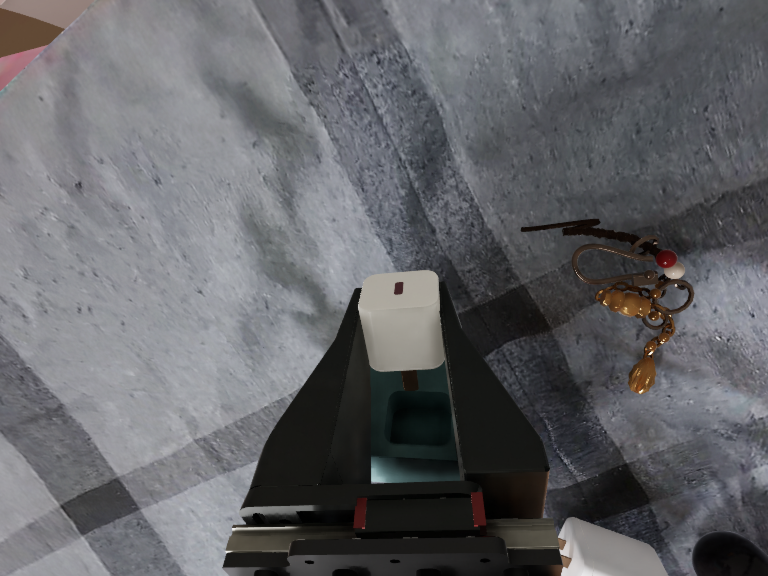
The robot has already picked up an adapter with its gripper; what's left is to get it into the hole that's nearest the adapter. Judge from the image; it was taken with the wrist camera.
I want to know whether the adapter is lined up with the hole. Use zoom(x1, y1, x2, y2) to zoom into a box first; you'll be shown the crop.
zoom(270, 220, 520, 470)
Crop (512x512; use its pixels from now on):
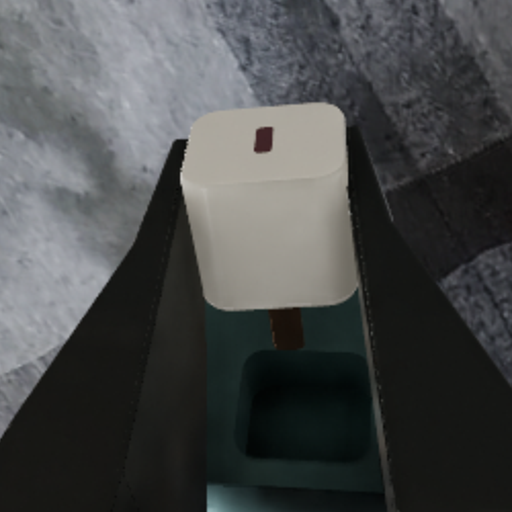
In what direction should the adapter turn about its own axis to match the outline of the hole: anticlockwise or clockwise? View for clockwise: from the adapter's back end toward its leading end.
clockwise
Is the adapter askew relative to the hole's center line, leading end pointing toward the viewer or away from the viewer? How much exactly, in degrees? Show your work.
Leading end at (290, 325)
30 mm back along its center line: (273, 206)
If it were straight, that would be at (274, 234)
The difference has a component of 30.4 px away from the viewer
At about 4.18 px/mm, that's 30.4 / 4.18 = 7.3 mm
Its back end leans asin(7.3 / 30) = 14° that way, so its leading end points toward the viewer
Answer: 14 degrees toward
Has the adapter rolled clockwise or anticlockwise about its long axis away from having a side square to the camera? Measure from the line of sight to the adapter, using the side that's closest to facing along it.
clockwise
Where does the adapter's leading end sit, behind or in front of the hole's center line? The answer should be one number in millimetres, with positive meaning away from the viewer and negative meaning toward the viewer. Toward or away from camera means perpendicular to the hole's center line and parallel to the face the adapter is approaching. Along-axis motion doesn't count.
8.1
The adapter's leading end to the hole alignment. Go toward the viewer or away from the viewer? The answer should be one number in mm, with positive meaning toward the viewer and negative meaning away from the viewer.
8.1
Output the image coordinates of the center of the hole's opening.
(304, 403)
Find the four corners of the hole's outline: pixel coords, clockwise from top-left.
(244, 348), (372, 352), (370, 464), (231, 456)
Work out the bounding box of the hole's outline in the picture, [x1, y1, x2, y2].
[231, 348, 372, 464]
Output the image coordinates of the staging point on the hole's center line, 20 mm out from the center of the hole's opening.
(295, 353)
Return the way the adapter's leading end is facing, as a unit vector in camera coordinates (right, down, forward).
[0.14, 0.85, 0.51]
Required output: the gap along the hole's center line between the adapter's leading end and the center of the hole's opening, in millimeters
17.4
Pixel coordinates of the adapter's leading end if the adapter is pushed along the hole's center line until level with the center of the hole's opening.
(298, 369)
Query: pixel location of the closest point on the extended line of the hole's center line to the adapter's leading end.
(296, 359)
